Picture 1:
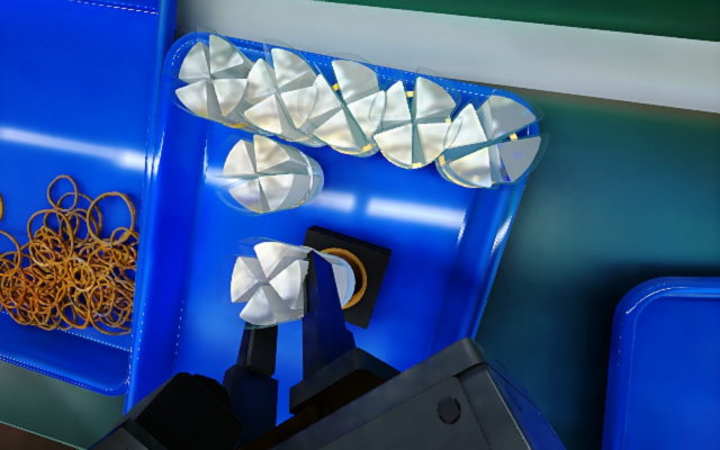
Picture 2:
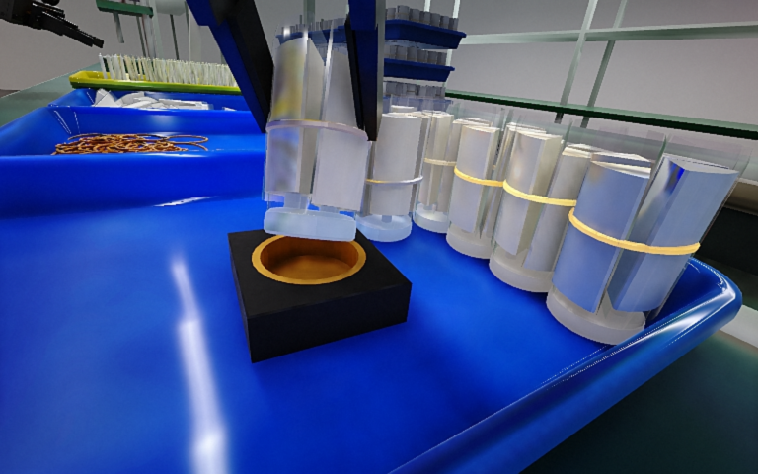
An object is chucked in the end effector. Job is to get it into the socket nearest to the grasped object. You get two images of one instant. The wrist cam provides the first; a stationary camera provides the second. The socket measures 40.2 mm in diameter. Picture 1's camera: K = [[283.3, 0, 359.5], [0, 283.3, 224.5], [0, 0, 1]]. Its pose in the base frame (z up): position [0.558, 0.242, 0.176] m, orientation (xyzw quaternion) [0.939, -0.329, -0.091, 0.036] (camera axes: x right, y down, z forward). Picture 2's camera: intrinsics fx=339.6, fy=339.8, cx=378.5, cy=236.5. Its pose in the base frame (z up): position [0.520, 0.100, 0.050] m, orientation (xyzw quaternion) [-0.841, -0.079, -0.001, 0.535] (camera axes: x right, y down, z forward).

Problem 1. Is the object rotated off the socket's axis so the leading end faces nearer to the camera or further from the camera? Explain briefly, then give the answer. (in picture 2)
If it were straight, the object would be seen about 64° from end-on
It's seen about 88° from end-on
Its rear end leans 88 - 64 = 24° further from the camera, so its leading end points nearer to the camera
Final answer: nearer
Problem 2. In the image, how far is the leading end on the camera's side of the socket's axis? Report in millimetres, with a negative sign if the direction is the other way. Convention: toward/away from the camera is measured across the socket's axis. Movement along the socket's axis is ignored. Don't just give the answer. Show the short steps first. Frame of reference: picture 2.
Picture 2: leading end at (310,236), socket at (310,253)
Picture 1: leading end at (332,282), socket at (335,279)
Let g be the gap along the axis, d the offset away from picture 2's camera, and s the offset to the right in picture 2
s ≈ -0.2 mm
In picture 2 it looks 6.9 mm out along the axis: 0.88 g + 0.48 d = 6.9
In picture 1 it looks -0.3 mm across the axis (right is positive): -1.0 d - 0.05 s = -0.3
Solving: g = 7.7 mm, d = 0.3 mm
Final answer: -0.3
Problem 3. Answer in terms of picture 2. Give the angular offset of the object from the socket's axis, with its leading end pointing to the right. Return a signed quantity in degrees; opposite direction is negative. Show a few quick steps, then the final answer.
Leading end at (310,236)
50 mm back along its center line: (322,113)
If it were straight, that would be at (309,105)
The difference has a component of 13.9 px to the right
At about 2.73 px/mm, that's 13.9 / 2.73 = 5.1 mm
Its rear end leans asin(5.1 / 50) = 6° that way, so its leading end points to the left
Final answer: -6
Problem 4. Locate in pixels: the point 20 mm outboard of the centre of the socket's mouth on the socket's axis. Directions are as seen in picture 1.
(328,288)
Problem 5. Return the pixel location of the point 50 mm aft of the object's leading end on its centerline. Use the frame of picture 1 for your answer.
(286,281)
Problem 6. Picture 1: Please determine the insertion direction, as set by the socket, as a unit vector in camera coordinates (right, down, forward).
[0.15, -0.13, 0.98]
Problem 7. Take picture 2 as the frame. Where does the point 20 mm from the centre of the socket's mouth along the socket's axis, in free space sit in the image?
(310,208)
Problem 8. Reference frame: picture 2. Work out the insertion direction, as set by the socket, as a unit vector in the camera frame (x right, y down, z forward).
[-0.09, 0.90, 0.43]
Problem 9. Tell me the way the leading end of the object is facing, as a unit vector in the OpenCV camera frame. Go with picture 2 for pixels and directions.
[-0.11, 0.99, 0.02]
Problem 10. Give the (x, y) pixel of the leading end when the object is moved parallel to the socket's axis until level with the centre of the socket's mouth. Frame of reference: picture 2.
(310,253)
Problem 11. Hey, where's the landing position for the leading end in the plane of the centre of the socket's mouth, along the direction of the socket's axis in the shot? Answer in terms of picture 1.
(334,279)
